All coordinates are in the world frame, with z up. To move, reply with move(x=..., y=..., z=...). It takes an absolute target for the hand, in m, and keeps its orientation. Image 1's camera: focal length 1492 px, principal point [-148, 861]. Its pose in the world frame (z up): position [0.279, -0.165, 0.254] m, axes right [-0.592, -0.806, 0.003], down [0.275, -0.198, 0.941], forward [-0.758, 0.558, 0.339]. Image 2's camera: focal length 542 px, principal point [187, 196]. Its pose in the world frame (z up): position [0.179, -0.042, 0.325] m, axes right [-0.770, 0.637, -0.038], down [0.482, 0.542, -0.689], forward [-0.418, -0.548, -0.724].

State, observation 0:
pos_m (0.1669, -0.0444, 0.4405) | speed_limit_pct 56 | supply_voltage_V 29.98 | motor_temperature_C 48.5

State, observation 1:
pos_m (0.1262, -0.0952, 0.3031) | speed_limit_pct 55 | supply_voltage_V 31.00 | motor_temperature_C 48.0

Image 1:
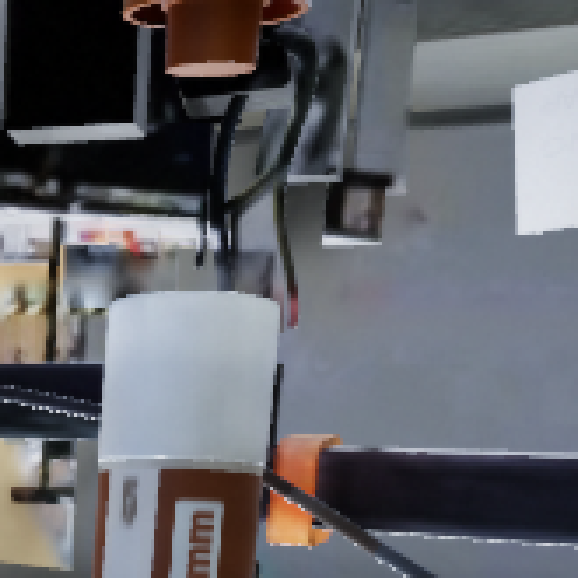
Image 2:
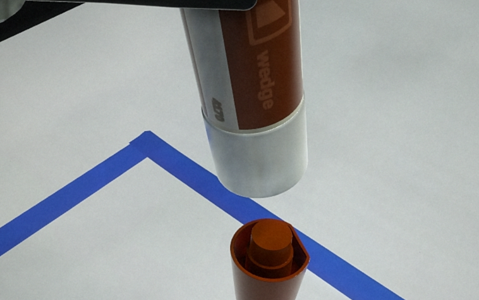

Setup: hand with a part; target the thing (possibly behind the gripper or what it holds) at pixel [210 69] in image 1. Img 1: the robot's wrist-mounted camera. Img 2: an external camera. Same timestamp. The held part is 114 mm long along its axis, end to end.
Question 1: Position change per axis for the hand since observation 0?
(-0.0407, -0.0508, -0.1374)

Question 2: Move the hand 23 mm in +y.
move(x=0.1262, y=-0.0722, z=0.3031)
